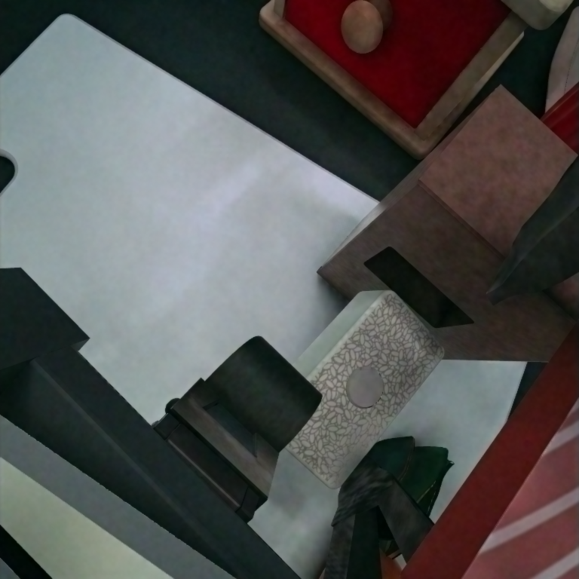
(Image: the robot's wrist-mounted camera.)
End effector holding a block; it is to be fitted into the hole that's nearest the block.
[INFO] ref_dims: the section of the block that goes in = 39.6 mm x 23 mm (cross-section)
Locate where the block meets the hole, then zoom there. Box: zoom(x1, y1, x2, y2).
zoom(269, 210, 579, 520)
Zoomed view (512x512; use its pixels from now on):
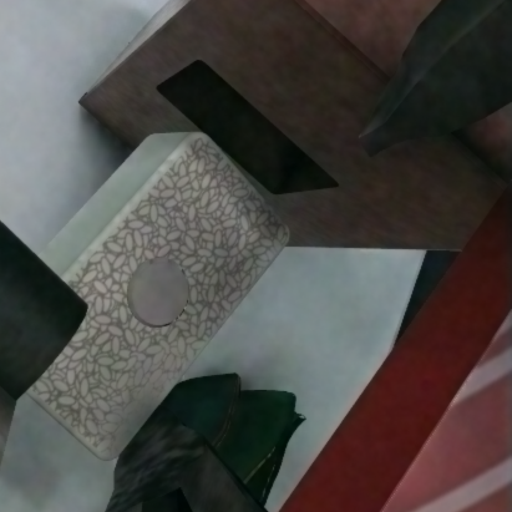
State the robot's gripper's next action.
Twist the block 11° anticlockwise, as seen from its tail end. Move the block 3.4 mm to the left and 9.7 mm toward the viewer. Then slide it straight in.
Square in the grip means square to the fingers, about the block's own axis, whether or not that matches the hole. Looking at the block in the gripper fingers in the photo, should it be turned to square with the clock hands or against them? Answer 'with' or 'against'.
against
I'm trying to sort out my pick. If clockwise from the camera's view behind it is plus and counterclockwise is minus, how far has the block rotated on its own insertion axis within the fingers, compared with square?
11°
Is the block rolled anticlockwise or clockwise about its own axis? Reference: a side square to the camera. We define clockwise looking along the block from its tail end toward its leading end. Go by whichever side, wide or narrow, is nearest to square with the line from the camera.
clockwise
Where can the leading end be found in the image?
[222, 178]
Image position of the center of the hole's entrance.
[239, 132]
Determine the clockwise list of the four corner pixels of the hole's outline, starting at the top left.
[154, 87], [199, 57], [342, 186], [273, 195]
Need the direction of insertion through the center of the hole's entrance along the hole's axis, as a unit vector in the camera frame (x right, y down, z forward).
[0.64, -0.72, 0.25]
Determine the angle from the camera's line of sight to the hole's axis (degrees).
63°
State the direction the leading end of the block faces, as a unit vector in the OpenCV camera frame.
[0.67, -0.71, 0.23]
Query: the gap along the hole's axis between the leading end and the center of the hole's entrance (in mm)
8.9 mm
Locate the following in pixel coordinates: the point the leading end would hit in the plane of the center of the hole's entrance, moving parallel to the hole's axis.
[241, 153]
